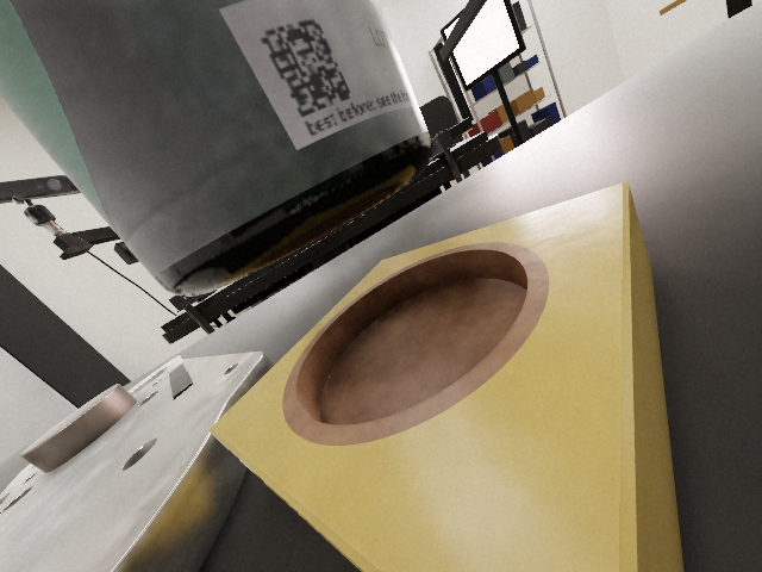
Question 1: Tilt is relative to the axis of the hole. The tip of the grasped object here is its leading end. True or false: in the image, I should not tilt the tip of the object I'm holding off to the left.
True
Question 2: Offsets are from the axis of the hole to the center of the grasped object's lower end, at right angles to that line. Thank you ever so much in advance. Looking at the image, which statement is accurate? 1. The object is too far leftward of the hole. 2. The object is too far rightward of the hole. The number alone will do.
1
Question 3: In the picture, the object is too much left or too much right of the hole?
Too much left
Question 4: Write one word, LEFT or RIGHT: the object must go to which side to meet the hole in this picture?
RIGHT
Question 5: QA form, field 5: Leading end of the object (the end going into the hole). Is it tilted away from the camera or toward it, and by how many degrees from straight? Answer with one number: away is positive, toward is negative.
2°
